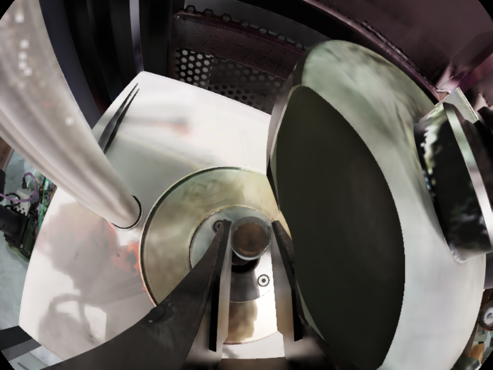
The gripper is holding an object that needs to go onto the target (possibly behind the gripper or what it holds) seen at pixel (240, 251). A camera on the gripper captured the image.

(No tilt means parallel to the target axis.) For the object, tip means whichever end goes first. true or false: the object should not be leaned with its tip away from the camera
true
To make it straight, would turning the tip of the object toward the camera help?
Yes
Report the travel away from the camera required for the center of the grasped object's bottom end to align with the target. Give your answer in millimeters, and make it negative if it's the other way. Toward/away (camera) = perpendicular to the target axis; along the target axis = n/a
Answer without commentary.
-6.1
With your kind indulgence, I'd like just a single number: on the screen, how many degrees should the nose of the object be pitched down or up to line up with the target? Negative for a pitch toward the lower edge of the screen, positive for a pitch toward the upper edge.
+9°
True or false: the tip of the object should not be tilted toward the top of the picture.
False
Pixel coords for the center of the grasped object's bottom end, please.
(249, 241)
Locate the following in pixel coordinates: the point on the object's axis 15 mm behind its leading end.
(250, 236)
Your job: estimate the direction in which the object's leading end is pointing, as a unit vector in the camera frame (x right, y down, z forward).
[-0.01, 0.45, 0.89]
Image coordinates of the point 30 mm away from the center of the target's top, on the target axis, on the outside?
(255, 248)
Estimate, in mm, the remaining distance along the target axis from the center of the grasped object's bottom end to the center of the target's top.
Can't tell exactly from nearly end-on: about 0 to 10 mm. A side view would help.
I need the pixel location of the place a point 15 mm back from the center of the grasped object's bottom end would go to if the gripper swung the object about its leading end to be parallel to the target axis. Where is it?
(257, 239)
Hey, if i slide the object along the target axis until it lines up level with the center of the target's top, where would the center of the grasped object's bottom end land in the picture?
(247, 242)
